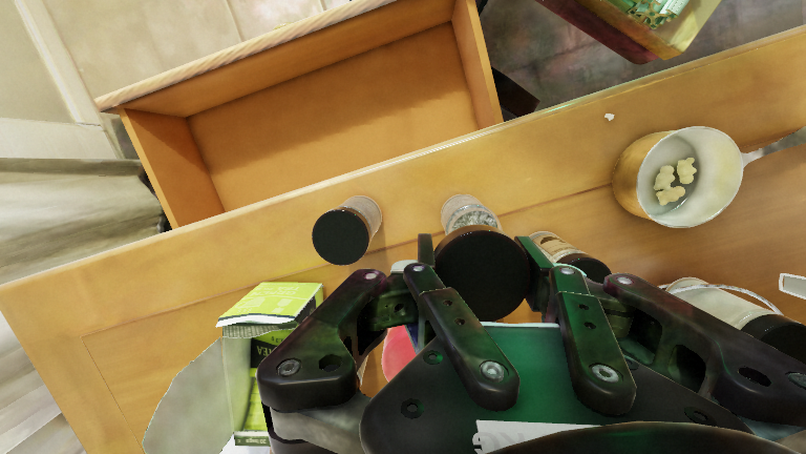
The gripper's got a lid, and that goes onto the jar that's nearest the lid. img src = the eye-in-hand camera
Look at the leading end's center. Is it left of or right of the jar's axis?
Left
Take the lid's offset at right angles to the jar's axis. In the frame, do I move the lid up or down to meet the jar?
down
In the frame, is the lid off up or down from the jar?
up
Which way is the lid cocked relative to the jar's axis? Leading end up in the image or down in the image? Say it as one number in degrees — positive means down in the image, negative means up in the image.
-1
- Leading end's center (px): [475, 269]
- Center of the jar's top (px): [473, 232]
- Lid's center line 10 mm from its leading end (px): [479, 276]
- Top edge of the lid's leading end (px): [478, 224]
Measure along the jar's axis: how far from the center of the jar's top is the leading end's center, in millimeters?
Unclear from this far: probably 80 to 107 mm. A closer look would help.
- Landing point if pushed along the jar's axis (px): [454, 224]
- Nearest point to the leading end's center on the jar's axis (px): [506, 281]
